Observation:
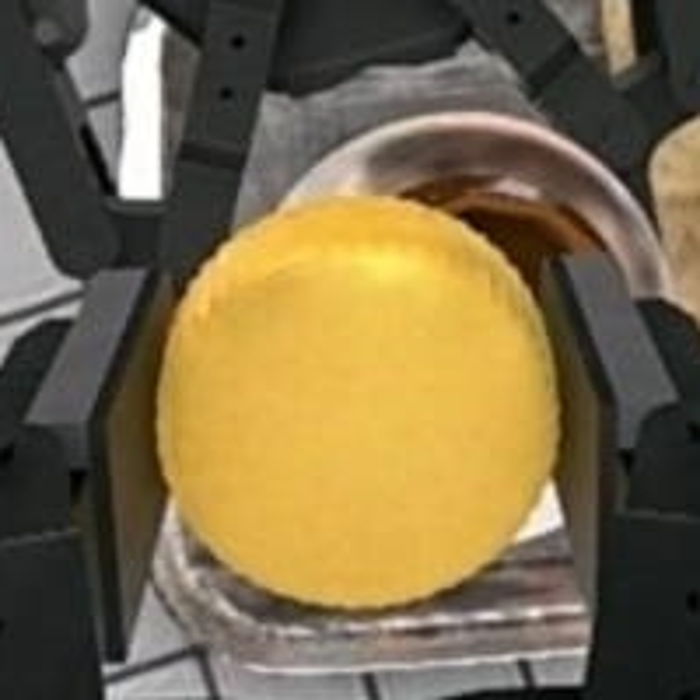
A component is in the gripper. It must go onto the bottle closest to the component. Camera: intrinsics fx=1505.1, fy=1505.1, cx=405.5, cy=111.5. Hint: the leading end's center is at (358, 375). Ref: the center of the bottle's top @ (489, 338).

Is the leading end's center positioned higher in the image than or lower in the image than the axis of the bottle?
lower
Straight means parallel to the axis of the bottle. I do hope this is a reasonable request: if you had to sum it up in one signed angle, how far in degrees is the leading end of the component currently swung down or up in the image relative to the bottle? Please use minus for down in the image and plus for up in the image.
+22°
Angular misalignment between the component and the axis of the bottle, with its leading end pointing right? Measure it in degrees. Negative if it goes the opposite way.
0
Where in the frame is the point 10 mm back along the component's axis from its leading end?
(358, 420)
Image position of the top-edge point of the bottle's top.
(488, 193)
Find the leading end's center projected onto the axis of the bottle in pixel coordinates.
(507, 346)
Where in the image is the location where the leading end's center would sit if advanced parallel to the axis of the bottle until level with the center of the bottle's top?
(356, 364)
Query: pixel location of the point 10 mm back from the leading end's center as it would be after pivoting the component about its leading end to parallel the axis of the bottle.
(359, 381)
